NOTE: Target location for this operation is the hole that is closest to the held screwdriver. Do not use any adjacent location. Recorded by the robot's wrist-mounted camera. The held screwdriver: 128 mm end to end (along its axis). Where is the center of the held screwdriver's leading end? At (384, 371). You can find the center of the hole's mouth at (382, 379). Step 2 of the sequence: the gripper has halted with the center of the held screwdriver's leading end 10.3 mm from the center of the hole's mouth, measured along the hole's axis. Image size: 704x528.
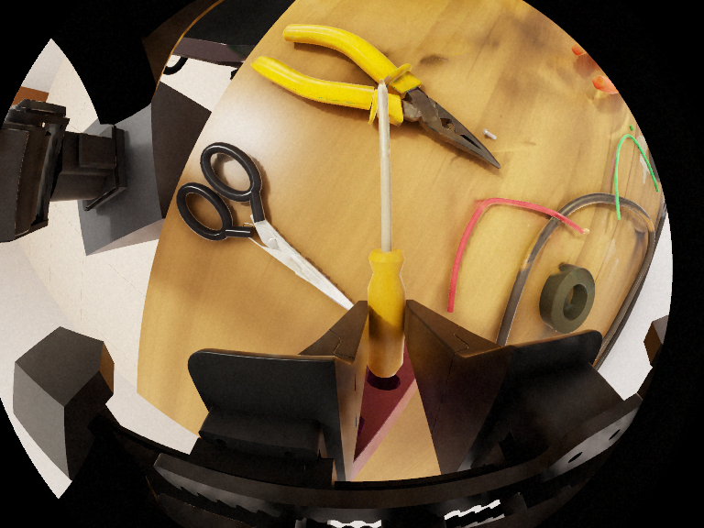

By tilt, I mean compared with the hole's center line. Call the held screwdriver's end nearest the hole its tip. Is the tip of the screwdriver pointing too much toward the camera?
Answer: No
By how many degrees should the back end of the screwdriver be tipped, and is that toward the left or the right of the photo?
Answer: 11°, toward the right.
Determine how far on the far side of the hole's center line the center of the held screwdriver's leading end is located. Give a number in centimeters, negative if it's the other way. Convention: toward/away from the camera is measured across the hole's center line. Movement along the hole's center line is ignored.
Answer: -0.84
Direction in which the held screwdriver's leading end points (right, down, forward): [0.03, 0.97, 0.24]
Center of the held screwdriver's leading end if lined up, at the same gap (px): (387, 363)
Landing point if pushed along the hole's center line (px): (379, 387)
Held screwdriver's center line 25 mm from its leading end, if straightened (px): (396, 325)
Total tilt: 12 deg
